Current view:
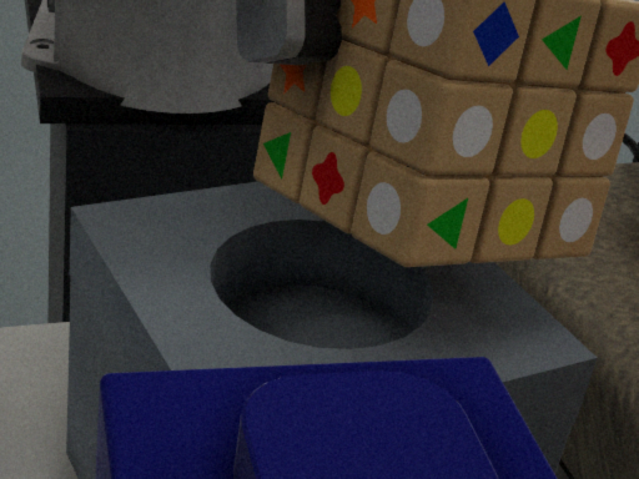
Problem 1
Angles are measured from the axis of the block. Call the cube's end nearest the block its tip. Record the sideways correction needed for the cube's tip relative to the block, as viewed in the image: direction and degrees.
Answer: Right, 1.5°
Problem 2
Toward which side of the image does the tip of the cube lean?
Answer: Left
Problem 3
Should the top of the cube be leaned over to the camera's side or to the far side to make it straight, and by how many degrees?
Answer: To the camera's side, 14.4 degrees.
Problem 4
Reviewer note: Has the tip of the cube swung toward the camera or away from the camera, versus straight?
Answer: The tip has swung 14.4° toward the camera.
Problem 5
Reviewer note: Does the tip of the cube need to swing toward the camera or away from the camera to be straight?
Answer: The tip needs to swing 14.4° away from the camera.
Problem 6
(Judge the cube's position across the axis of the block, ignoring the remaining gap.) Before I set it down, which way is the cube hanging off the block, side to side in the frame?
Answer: Right
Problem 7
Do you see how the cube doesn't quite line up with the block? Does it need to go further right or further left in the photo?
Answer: It needs to go further left.
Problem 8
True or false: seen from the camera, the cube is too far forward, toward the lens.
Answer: False
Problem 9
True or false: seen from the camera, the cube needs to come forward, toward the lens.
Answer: True
